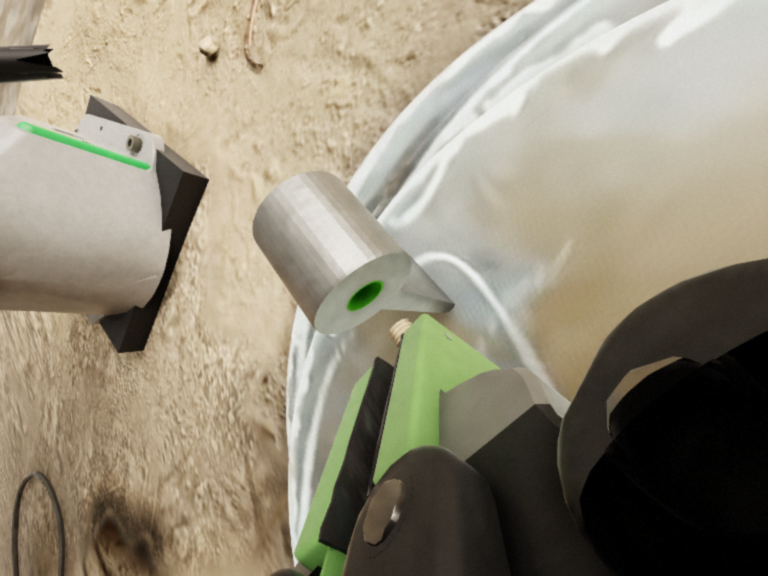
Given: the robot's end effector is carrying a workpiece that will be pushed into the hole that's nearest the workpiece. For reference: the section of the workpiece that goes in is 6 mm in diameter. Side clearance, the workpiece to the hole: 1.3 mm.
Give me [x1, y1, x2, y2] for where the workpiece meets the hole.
[320, 250, 420, 350]
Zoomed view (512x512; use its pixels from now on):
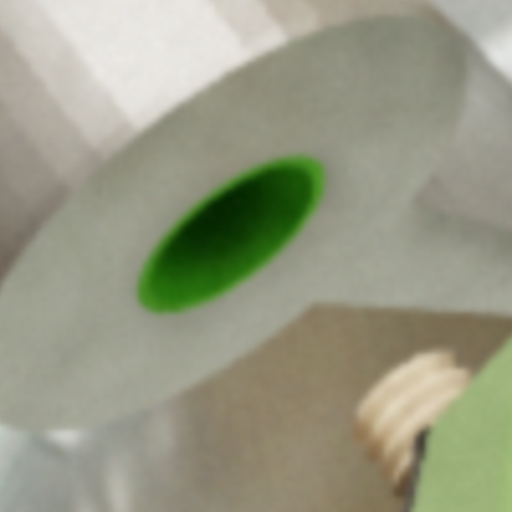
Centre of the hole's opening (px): (232, 236)
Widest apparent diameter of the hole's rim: 200 px
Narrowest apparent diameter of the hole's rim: 79 px
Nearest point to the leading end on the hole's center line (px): (352, 388)
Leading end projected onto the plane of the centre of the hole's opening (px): (285, 244)

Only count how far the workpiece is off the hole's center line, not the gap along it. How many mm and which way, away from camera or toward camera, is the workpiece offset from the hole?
4.5 mm away from the camera.

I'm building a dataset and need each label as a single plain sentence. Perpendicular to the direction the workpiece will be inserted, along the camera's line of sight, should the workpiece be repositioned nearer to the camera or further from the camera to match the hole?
It should be repositioned nearer to the camera.
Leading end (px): (401, 389)
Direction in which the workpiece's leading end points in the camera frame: [-0.57, -0.70, 0.43]
